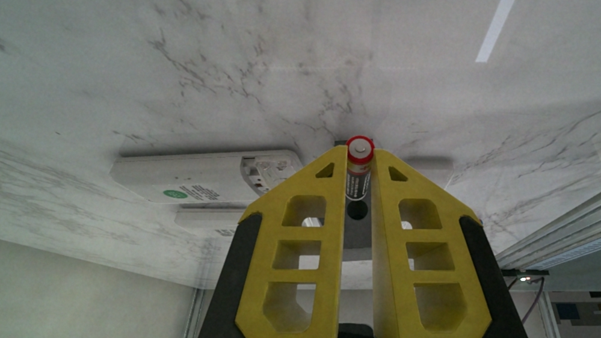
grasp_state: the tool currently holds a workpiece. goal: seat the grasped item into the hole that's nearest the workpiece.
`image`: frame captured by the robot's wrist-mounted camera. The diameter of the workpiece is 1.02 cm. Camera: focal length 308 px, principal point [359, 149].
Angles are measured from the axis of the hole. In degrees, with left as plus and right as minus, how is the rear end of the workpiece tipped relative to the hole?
-3.3°
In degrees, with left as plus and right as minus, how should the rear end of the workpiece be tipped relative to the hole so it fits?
+3.3°
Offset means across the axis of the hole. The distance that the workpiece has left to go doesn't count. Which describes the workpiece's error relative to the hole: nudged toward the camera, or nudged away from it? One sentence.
It's nudged toward the camera.
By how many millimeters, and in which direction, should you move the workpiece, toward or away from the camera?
2.9 mm away from the camera
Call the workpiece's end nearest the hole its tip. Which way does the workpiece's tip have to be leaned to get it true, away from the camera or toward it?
Toward
